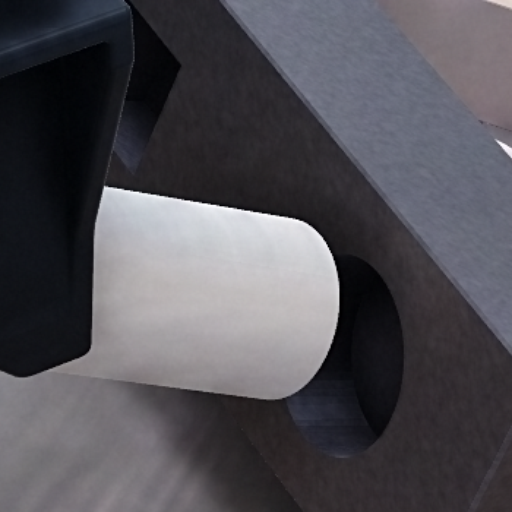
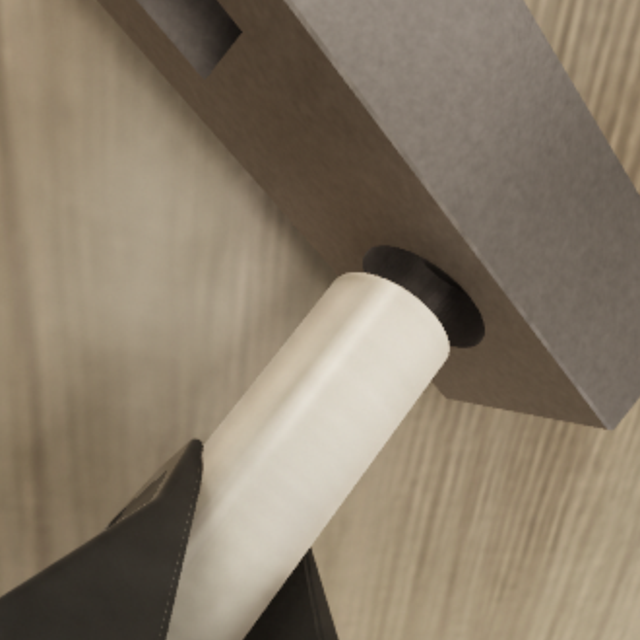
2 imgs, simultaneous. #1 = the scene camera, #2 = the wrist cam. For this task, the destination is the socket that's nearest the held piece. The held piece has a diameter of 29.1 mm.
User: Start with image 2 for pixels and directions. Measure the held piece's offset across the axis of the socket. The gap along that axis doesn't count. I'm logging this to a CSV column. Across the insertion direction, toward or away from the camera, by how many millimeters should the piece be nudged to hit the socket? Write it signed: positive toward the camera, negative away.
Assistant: -7.1
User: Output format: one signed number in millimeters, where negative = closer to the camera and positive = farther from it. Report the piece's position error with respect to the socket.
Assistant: -7.1
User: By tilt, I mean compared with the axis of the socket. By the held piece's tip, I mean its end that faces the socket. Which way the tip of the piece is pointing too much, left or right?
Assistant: It points too much to the left.
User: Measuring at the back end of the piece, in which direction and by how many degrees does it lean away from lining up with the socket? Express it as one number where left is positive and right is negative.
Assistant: -2.6°
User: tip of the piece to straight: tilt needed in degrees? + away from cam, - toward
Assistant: -6.9°
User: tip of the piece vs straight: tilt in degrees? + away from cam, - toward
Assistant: +6.9°
